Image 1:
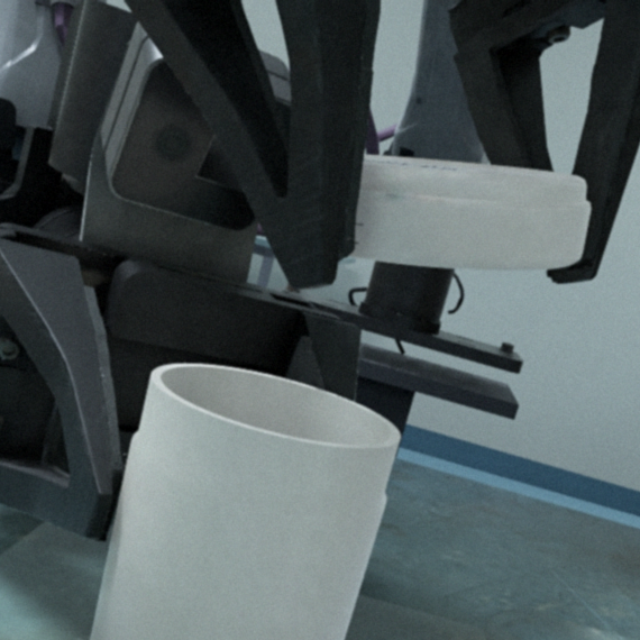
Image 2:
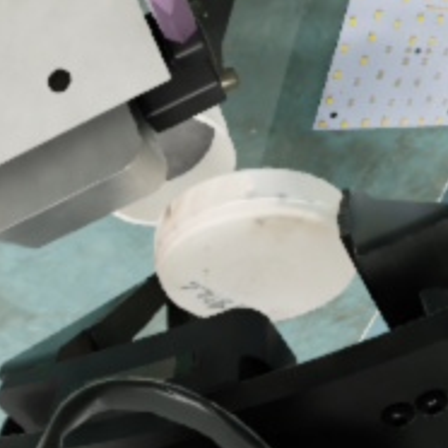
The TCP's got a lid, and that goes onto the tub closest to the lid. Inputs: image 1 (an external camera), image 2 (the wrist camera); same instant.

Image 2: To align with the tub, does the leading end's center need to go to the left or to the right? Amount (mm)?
left, 22 mm
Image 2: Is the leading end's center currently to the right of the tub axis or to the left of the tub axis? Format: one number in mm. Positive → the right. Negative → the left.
22
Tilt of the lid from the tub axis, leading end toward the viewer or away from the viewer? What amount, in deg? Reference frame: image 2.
toward, 2.5°
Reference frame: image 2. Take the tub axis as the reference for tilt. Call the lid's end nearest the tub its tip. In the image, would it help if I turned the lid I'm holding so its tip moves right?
No
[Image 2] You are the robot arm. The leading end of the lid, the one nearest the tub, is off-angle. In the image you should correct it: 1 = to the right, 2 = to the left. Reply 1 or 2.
2
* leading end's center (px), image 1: (426,243)
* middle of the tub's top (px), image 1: (279,402)
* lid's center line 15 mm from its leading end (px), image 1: (434,167)
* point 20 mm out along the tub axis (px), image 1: (302,309)
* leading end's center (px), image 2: (255,235)
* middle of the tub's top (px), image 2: (164,172)
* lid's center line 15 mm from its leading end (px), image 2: (260,274)
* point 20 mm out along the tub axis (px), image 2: (175,210)
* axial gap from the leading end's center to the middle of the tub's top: 39 mm
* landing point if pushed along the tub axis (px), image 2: (222,158)
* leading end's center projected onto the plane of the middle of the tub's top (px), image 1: (375,422)
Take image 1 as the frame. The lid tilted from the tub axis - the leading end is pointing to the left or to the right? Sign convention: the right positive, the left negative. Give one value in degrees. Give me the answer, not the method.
10.9
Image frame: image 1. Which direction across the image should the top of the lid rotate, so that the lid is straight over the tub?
Right
